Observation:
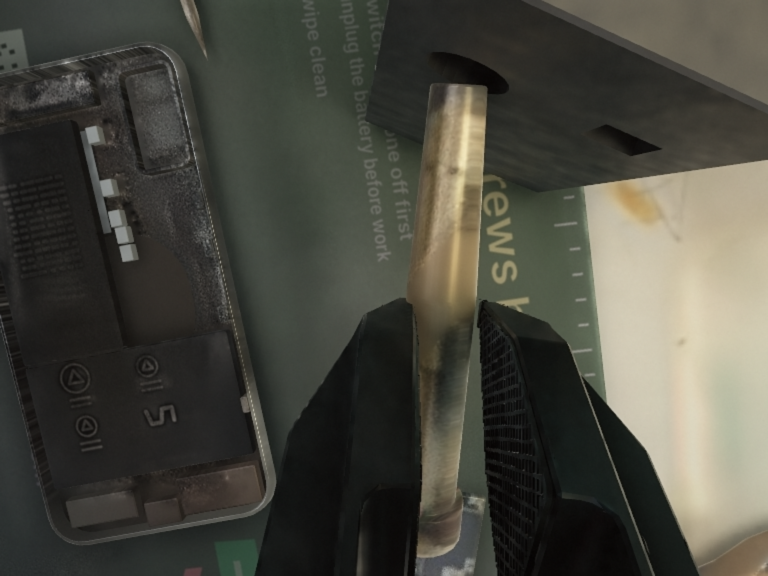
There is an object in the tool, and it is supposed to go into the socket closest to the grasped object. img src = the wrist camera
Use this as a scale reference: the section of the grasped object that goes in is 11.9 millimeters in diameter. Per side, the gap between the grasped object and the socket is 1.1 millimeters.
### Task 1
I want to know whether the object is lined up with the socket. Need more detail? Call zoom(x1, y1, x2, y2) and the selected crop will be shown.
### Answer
zoom(250, 0, 580, 330)
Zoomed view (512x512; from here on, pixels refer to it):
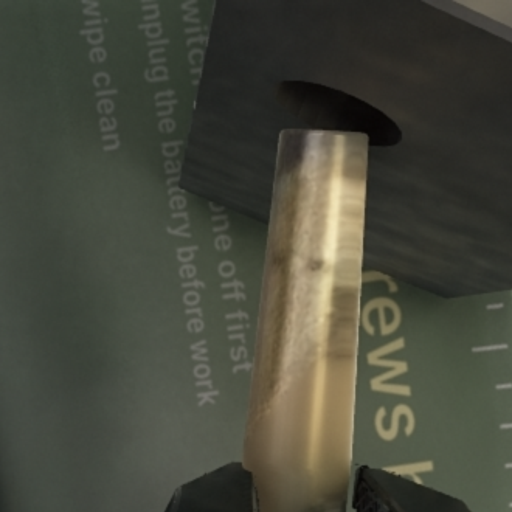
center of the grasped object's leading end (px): (324, 131)
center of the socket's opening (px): (336, 115)
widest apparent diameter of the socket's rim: 138 px
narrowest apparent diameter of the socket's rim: 45 px
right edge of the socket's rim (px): (401, 140)
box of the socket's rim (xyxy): [272, 80, 401, 146]
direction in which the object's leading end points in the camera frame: [0.05, -0.95, -0.32]
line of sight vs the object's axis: 88°
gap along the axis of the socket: 2.0 mm
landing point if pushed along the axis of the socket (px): (331, 112)

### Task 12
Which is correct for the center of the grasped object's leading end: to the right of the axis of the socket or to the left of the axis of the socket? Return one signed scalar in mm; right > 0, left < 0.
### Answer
-0.6

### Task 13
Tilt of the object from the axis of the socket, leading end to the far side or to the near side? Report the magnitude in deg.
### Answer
near side, 15°

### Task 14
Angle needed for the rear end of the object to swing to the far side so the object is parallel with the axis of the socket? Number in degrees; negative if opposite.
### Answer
-15
